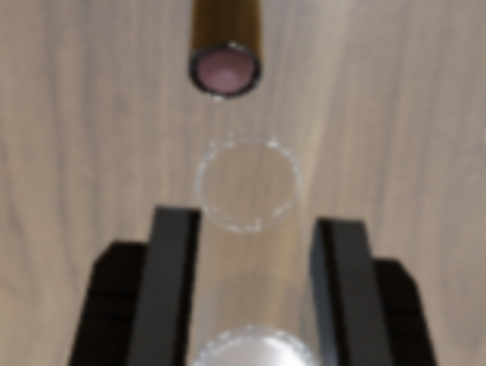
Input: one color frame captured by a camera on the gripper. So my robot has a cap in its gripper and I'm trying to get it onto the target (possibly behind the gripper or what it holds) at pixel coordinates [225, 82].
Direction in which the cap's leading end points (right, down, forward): [-0.09, -0.28, 0.96]
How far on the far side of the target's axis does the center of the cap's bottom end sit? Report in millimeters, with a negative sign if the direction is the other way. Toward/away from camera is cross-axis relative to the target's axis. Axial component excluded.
-2.8
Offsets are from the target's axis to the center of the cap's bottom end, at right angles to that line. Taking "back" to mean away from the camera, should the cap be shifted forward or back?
back
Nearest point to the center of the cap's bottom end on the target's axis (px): (223, 187)
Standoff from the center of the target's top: 26.8 mm
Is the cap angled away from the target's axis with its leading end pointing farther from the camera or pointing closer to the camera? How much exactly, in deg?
Farther, 19°
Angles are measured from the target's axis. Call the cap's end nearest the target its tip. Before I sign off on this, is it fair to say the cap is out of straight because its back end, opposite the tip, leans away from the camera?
No
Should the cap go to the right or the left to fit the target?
It should go to the left.
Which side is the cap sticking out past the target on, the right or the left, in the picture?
right
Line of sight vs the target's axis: 43°
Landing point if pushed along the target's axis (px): (248, 72)
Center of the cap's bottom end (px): (248, 176)
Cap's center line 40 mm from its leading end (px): (252, 323)
